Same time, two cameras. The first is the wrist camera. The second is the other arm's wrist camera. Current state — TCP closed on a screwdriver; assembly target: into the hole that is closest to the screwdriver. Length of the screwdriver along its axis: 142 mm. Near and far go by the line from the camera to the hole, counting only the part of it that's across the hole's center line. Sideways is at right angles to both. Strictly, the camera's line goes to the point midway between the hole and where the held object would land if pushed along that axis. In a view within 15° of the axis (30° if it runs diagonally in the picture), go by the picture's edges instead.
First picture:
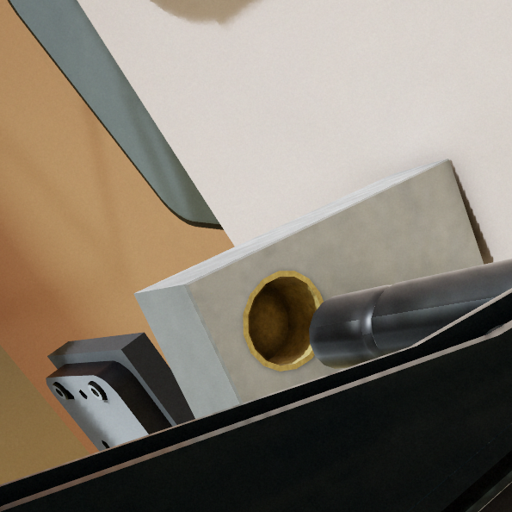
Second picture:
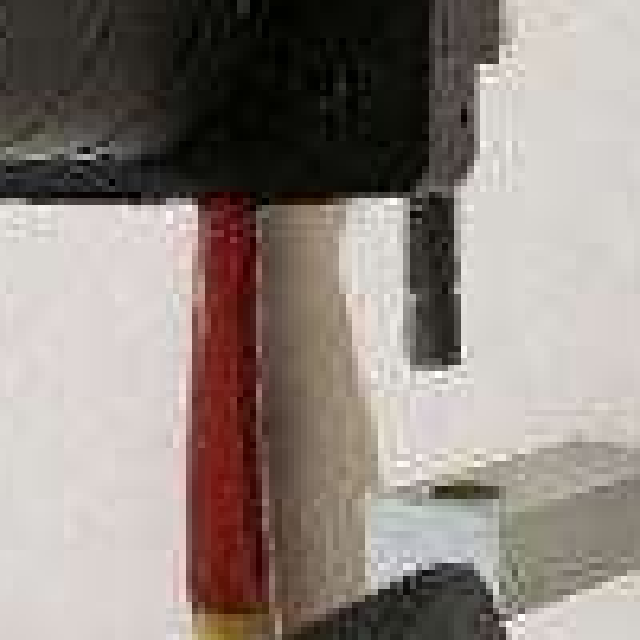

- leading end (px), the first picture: [335, 333]
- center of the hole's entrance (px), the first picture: [286, 321]
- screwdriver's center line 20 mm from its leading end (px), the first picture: [434, 317]
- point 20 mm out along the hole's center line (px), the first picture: [363, 313]
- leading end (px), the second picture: [433, 366]
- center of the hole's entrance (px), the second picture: [469, 492]
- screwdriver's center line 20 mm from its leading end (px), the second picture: [429, 249]
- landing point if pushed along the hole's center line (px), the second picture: [437, 499]
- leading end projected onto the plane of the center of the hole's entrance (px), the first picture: [246, 339]
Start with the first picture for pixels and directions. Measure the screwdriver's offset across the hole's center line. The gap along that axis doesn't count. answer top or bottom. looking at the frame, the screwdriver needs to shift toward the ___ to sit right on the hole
top
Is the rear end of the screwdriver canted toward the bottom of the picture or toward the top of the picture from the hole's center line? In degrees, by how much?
up, 3°
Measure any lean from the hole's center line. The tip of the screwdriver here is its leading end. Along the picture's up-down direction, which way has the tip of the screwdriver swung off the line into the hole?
Downward
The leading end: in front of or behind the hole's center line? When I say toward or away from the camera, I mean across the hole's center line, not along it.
in front
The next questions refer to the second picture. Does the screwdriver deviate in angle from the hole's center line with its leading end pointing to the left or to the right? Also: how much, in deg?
right, 2°
